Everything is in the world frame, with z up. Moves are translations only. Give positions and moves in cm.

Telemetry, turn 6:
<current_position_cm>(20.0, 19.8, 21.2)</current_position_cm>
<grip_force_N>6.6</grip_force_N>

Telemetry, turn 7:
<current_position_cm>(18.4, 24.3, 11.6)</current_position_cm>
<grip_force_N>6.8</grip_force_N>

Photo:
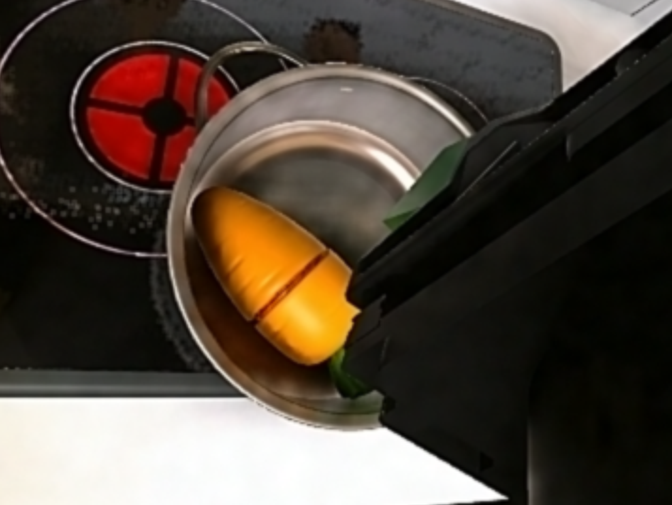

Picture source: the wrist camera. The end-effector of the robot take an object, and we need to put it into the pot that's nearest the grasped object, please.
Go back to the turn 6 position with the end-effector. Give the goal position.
(20.0, 19.8, 21.2)

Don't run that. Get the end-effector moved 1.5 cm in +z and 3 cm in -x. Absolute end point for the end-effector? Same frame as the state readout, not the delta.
(15.4, 24.3, 13.1)
